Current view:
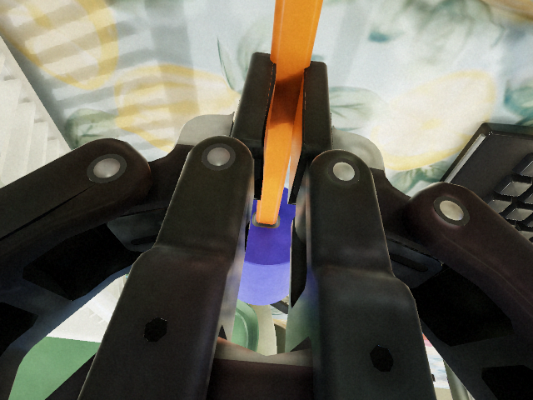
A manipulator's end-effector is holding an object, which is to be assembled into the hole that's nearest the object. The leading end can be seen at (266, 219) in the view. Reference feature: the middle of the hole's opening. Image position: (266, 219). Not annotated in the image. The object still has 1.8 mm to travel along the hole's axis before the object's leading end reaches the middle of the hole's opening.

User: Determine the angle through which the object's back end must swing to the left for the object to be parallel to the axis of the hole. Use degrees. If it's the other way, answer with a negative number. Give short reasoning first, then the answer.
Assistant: Leading end at (266, 219)
50 mm back along its center line: (276, 152)
If it were straight, that would be at (275, 145)
The difference has a component of 1.3 px to the right
At about 2.59 px/mm, that's 1.3 / 2.59 = 0.5 mm
Its back end leans asin(0.5 / 50) = 1° that way, so its leading end points to the left
So: 1

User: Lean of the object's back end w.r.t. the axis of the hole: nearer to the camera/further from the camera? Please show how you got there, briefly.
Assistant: If it were straight, the object would be seen about 36° from end-on
It's seen about 31° from end-on
Its back end leans 36 - 31 = 5° nearer to the camera, so its leading end points further from the camera
So: Nearer
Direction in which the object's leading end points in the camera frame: [-0.08, 0.57, 0.82]
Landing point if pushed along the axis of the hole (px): (265, 221)
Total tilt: 5°
